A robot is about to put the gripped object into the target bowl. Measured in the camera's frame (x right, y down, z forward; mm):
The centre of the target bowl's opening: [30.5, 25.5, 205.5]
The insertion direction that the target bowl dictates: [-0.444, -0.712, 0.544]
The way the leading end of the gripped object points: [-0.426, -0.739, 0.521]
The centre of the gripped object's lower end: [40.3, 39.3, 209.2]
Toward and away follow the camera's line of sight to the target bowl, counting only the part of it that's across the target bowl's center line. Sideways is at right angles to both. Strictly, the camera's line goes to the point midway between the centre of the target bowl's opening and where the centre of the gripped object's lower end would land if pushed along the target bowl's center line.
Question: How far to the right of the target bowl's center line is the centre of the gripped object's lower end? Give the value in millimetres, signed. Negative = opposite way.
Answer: 0.3

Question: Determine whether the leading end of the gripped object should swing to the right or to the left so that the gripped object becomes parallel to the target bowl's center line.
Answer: left

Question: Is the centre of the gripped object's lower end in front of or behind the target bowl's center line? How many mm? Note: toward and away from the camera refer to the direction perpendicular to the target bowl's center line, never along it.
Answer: behind, 12.3 mm

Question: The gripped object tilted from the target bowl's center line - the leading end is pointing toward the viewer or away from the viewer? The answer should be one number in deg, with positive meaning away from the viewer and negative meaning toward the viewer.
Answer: -1.4
